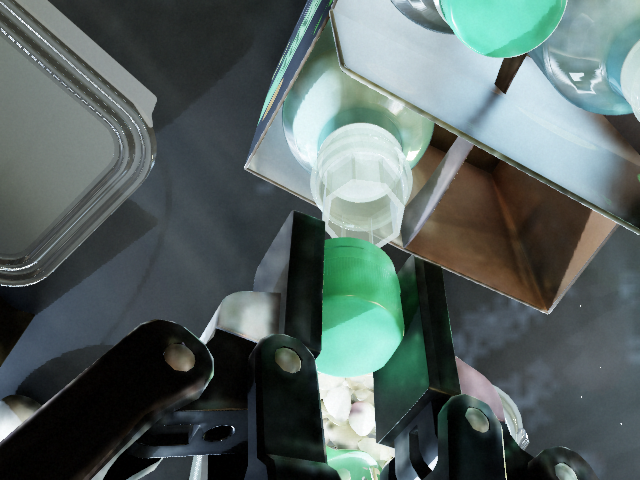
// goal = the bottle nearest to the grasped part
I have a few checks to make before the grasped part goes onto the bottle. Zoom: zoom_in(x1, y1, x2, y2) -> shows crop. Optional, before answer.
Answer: zoom_in(220, 160, 460, 400)
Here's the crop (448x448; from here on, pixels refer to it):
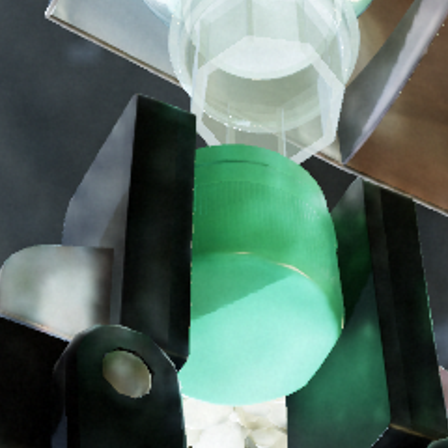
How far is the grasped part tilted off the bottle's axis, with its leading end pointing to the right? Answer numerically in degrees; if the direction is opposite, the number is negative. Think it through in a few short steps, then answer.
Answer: Leading end at x=228, y=223
10 mm back along its center line: x=232, y=277
If it were straight, that would be at x=228, y=267
The difference has a component of 3.6 px to the right
At about 8.53 px/mm, that's 3.6 / 8.53 = 0.4 mm
Its rear end leans asin(0.4 / 10) = 2° that way, so its leading end points to the left
Answer: -2
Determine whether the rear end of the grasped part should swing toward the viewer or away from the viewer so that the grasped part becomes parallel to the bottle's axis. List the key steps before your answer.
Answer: If it were straight, the grasped part would be seen about 32° from end-on
It's seen about 40° from end-on
Its rear end leans 40 - 32 = 8° away from the viewer, so its leading end points toward the viewer
Answer: Toward
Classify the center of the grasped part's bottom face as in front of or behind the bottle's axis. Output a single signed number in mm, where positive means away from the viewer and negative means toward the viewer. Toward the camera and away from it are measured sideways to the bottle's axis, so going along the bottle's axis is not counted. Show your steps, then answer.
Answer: Leading end at x=228, y=223, bottle at x=266, y=105
Gap along the axis ≈ 13.7 mm
Pushed straight on, it lands at x=229, y=168
Its miss has a component of 61.8 px away from the viewer
Scale that way ≈ 6.78 px/mm
Offset = 61.8 / 6.78 = 9.1 mm
Answer: 9.1
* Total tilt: 8 deg
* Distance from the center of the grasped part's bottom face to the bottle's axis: 10.4 mm
